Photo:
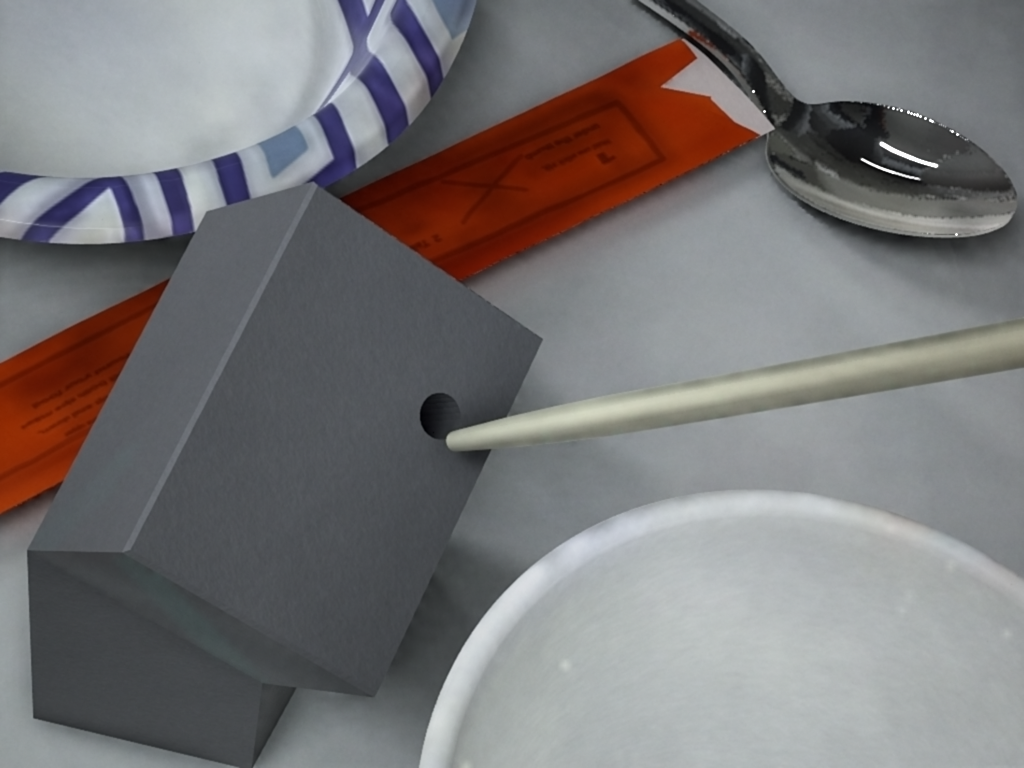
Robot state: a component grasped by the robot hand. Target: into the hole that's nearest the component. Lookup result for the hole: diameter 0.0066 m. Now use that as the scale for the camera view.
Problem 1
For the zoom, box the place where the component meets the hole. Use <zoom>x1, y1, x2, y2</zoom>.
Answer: <zoom>370, 350, 570, 550</zoom>
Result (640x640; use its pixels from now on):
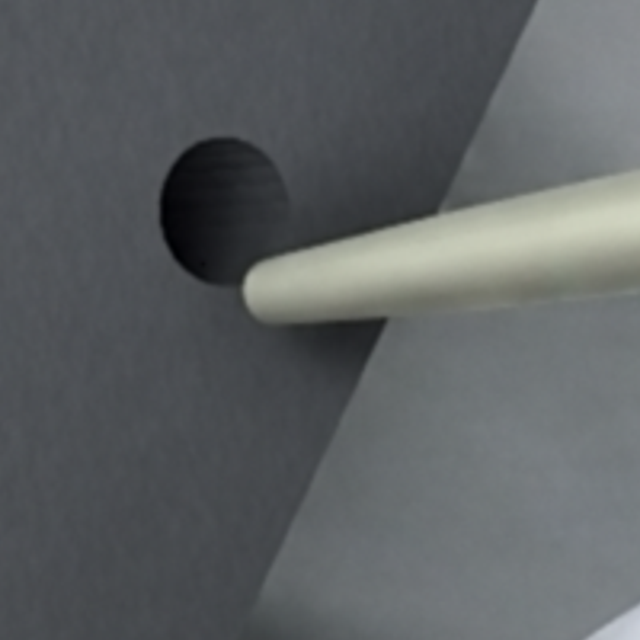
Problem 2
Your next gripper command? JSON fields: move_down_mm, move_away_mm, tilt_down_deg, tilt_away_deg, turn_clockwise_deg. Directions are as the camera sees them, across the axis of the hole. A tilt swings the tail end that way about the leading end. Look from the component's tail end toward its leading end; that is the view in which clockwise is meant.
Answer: {"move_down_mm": -3.7, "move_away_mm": 1.2, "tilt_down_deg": 4, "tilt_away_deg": -5, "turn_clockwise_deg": 0}
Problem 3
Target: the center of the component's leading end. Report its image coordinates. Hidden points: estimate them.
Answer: (264, 294)
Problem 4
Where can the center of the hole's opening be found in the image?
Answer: (224, 211)
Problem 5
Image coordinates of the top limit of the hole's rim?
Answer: (219, 136)
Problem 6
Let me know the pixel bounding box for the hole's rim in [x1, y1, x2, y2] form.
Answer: [158, 136, 289, 286]
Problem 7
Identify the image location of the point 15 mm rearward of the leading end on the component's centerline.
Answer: (471, 255)
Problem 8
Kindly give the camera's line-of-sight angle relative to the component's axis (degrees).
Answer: 36°
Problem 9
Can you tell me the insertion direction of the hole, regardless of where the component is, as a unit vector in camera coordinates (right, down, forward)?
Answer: [-0.52, 0.05, 0.85]
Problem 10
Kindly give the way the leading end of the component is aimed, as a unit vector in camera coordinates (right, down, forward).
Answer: [-0.59, 0.13, 0.80]
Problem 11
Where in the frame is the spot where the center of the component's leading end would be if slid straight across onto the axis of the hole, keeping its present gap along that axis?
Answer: (282, 206)
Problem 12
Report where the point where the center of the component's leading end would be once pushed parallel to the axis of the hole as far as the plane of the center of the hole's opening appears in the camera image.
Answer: (206, 297)
